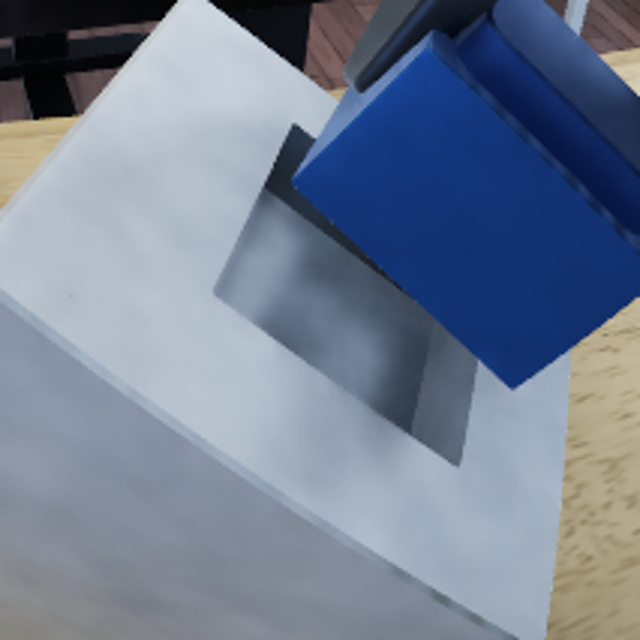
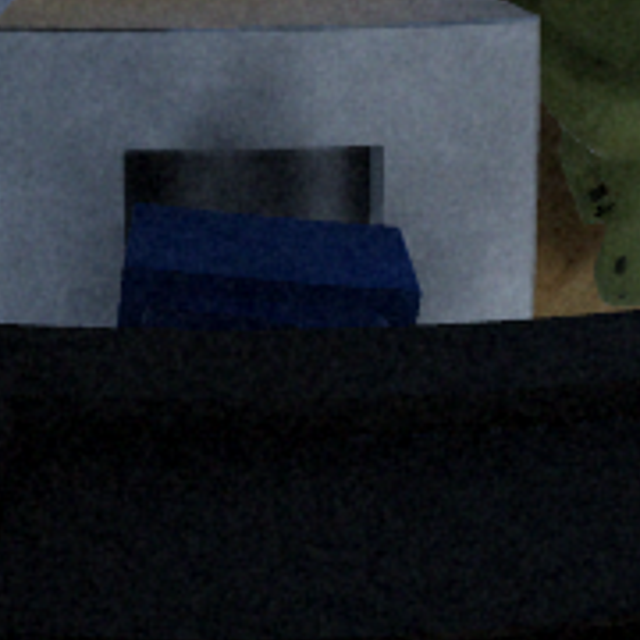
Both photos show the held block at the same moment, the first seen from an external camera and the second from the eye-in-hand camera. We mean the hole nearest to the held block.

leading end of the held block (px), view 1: (428, 219)
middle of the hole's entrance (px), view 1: (372, 283)
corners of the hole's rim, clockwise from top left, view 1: (293, 121), (490, 272), (459, 469), (210, 292)
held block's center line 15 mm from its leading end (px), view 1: (525, 131)
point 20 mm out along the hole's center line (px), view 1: (496, 174)
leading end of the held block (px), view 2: (253, 332)
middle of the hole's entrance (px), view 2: (254, 271)
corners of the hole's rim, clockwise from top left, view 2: (121, 150), (384, 144), (380, 381), (126, 389)
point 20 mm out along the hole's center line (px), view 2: (267, 325)
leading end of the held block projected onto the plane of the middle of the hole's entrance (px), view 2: (248, 311)
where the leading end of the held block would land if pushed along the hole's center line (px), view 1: (385, 256)
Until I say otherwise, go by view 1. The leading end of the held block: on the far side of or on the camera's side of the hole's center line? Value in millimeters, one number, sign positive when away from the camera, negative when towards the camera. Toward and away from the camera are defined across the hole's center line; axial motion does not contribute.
+5
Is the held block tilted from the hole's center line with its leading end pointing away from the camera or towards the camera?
towards
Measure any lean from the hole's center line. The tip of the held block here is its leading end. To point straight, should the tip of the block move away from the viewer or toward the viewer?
away
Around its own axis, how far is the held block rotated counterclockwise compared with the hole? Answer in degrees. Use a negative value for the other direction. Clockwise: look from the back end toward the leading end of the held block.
-6.5
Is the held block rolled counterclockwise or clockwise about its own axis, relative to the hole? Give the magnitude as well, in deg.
6.5 degrees clockwise
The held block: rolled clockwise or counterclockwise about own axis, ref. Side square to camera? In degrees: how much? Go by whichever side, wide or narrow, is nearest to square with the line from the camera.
15.0 degrees counterclockwise
